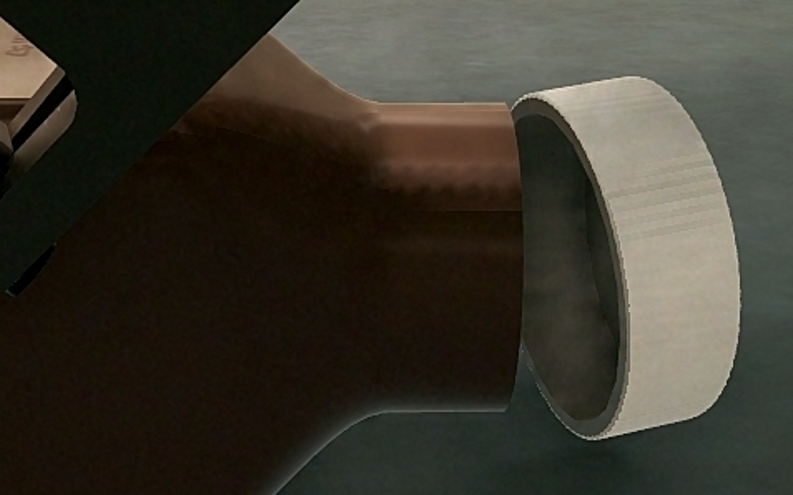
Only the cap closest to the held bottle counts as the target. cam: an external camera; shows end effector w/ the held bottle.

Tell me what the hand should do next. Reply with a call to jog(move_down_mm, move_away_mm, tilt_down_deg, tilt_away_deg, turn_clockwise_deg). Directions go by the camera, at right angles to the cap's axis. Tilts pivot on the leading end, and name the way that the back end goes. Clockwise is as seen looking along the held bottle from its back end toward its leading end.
jog(2.4, 1.8, 11, -10, 0)
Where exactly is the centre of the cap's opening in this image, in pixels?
(554,269)
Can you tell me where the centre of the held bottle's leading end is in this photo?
(501,258)
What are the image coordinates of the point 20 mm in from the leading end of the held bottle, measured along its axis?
(324,259)
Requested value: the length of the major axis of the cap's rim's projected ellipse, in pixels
315
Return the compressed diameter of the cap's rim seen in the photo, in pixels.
106
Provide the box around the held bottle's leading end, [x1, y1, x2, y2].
[483, 103, 523, 410]
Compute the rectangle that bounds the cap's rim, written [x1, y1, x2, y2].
[499, 113, 620, 422]
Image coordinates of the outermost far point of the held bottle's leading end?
(483,267)
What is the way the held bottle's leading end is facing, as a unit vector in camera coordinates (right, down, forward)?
[1.00, -0.01, 0.04]
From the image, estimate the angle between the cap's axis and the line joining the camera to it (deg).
70
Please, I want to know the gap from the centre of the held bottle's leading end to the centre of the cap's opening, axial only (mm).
7
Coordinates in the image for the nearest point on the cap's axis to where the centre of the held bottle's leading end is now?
(500,280)
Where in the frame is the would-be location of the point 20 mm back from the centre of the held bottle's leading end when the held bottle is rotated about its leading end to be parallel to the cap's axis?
(331,291)
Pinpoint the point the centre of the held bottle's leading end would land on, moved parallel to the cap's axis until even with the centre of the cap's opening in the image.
(555,247)
